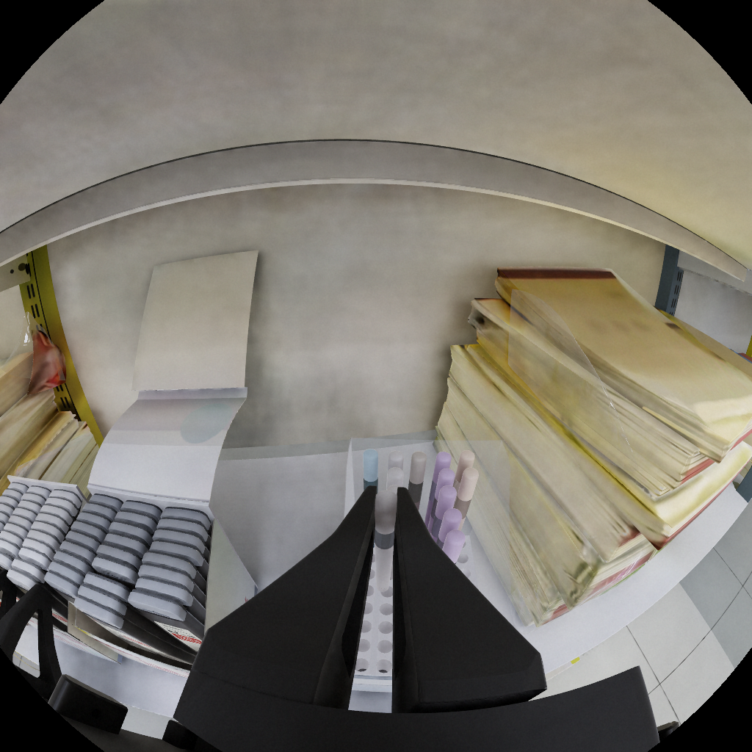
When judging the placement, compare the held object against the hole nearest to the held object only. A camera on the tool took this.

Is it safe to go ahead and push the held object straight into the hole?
Not yet. Swing the held object's tail end 12.6 degrees away from the camera, pivoting on its lower end. Shift the held object 3.5 mm right and 2.7 mm towards the camera. Then slide it straight in.
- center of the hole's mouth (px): [387, 591]
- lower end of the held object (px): [382, 586]
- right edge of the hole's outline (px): [394, 591]
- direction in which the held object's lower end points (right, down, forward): [0.01, 0.76, 0.65]
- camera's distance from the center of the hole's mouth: 23.4 cm
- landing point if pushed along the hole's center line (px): [382, 587]
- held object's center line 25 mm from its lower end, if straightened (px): [383, 570]
